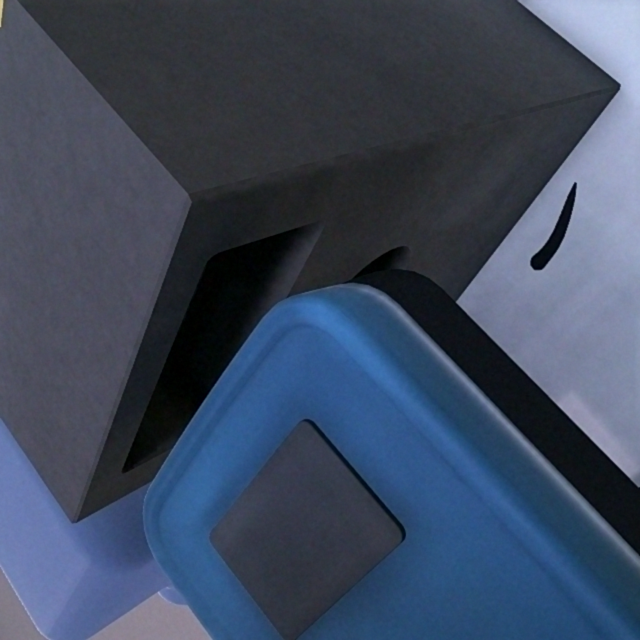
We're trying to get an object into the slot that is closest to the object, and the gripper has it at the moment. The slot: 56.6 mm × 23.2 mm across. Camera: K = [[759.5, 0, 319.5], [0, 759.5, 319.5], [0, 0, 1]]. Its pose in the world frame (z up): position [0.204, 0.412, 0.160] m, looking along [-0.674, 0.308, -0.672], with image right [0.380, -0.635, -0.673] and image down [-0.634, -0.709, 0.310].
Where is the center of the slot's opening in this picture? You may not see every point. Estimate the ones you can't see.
(214, 358)
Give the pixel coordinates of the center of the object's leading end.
(249, 384)
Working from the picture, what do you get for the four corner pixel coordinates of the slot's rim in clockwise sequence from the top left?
(208, 255), (330, 215), (218, 423), (118, 476)
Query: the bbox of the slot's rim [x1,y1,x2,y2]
[118, 215, 330, 476]
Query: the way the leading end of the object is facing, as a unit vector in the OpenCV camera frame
[-0.64, -0.71, 0.28]
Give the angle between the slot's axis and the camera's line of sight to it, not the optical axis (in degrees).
69.1°
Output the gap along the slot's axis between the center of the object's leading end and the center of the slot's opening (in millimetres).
11.0 mm
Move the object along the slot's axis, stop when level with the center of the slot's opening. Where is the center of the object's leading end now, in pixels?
(204, 330)
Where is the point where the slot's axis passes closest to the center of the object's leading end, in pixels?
(256, 408)
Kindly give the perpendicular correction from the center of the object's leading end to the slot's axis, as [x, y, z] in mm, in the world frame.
[-10.2, 0.0, -5.8]
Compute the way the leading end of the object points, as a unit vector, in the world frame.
[0.02, 1.00, 0.02]
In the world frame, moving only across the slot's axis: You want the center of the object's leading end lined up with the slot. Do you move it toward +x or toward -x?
-x
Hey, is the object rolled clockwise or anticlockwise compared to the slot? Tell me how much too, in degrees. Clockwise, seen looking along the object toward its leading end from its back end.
clockwise, 9.4°
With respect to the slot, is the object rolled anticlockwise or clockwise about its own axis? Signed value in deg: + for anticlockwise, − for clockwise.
-9.4
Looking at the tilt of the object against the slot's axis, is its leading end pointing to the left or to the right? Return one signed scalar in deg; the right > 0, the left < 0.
-0.5
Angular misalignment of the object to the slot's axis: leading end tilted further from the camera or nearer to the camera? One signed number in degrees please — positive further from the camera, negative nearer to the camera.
-1.5
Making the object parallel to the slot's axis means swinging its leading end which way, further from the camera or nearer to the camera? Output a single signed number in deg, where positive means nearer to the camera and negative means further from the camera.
-1.5
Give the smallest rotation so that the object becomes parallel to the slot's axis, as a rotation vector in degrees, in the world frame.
[-1, 0, 1]
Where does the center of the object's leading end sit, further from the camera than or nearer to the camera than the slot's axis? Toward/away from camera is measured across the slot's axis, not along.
nearer
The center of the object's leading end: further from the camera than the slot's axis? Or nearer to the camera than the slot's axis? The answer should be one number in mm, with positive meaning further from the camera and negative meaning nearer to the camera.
-11.6
